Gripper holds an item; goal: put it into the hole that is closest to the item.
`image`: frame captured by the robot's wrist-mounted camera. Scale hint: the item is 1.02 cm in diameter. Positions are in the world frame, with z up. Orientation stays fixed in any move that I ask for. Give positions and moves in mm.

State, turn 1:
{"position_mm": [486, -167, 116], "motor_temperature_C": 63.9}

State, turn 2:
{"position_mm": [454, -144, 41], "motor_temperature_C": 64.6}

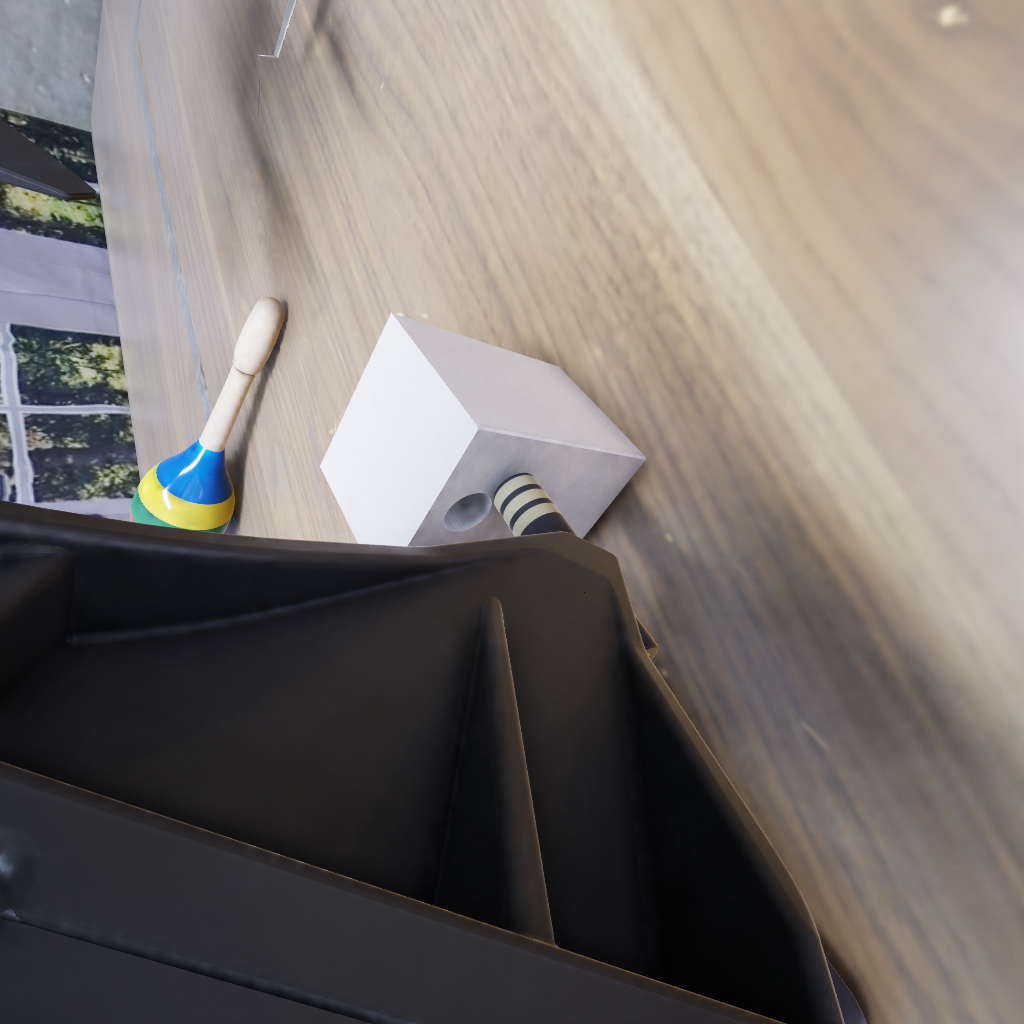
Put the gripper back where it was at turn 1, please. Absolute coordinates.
[486, -167, 116]
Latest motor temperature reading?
64.6 C
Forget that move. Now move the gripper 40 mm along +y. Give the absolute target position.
[454, -104, 41]
